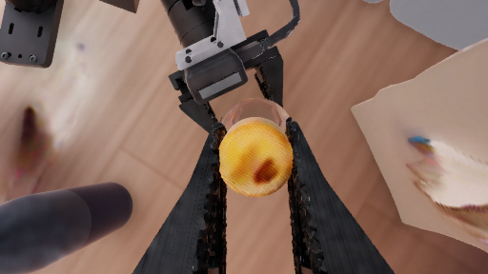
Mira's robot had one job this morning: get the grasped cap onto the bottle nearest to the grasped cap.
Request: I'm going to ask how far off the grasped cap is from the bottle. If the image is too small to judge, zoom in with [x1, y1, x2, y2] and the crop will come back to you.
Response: [150, 40, 340, 230]
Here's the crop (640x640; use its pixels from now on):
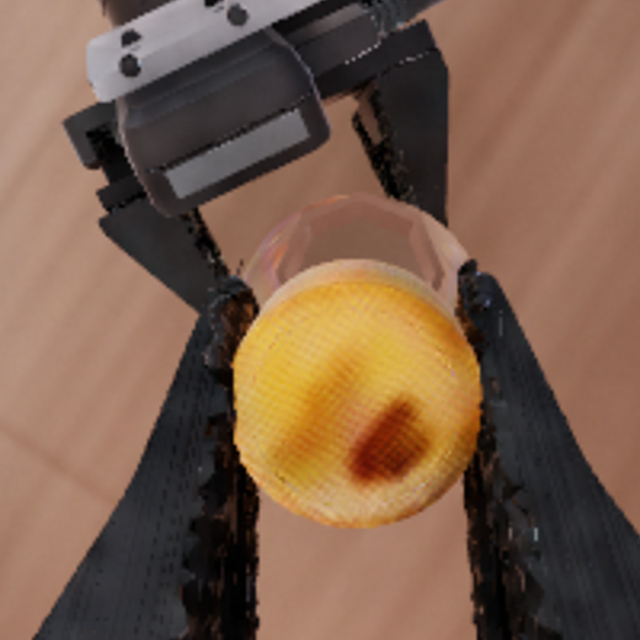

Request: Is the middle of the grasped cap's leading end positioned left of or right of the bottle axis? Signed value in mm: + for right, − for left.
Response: -0.6

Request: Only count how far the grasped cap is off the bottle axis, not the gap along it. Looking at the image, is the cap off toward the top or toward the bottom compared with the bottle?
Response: It's off toward the bottom of the image.

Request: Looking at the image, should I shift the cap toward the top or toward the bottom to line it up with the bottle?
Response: Shift it toward the top of the image.

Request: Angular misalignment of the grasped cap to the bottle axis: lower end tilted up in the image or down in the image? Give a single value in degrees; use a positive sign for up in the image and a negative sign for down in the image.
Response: 18

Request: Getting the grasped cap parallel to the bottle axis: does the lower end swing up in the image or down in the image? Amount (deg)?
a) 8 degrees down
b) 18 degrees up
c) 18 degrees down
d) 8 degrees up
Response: c

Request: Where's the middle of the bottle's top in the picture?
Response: (359,273)

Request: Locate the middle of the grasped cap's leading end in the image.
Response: (355,368)

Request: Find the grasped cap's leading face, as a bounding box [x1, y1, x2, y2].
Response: [245, 258, 467, 472]

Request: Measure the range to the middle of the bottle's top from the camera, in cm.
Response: 13.1 cm

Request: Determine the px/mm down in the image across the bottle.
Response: 6.3

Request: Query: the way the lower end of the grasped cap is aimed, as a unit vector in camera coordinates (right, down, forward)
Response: [0.06, -0.22, 0.97]

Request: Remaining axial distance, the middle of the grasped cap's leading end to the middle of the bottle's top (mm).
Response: Hard to tell when looking along the axis: roughly 5 to 19 mm. A look from the side would settle it.

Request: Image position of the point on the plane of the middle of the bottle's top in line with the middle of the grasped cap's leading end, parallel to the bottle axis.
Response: (356,370)

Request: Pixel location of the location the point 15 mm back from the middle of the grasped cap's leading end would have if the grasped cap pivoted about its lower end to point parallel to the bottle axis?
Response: (355,365)
